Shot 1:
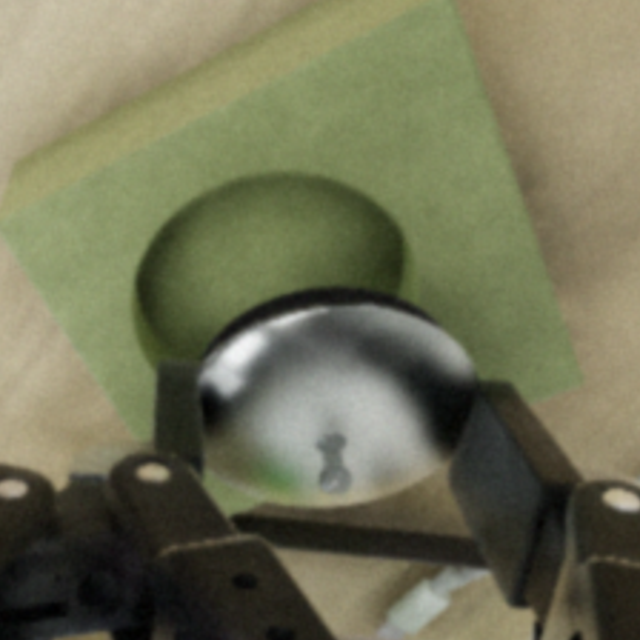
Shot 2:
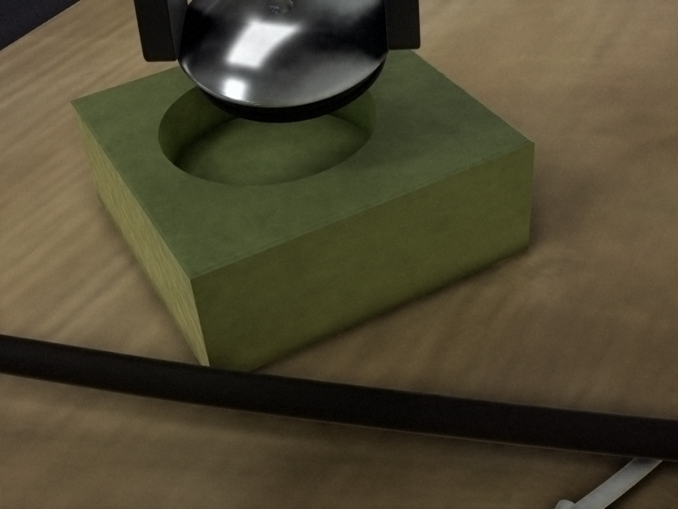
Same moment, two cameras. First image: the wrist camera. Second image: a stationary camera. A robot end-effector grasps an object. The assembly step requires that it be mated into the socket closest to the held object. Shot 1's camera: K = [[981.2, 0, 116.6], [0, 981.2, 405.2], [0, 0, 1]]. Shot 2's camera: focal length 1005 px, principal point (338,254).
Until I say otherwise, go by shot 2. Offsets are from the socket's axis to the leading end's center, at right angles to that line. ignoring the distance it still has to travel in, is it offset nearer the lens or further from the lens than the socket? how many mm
nearer the lens, 5 mm
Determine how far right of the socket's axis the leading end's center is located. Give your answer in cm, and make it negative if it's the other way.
0.7
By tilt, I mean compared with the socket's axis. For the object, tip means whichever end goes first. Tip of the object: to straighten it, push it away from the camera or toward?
Toward
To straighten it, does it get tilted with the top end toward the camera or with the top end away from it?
Top away
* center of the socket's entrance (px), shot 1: (273,307)
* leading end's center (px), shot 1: (323,385)
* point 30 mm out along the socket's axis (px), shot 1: (287,394)
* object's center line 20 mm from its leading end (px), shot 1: (334,471)
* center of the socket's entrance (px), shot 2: (267,119)
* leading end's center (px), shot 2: (288,53)
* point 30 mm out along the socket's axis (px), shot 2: (252,9)
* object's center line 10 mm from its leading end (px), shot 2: (283,19)
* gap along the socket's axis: 2.0 cm
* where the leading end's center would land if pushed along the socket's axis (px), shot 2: (297,127)
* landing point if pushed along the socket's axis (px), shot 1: (310,327)
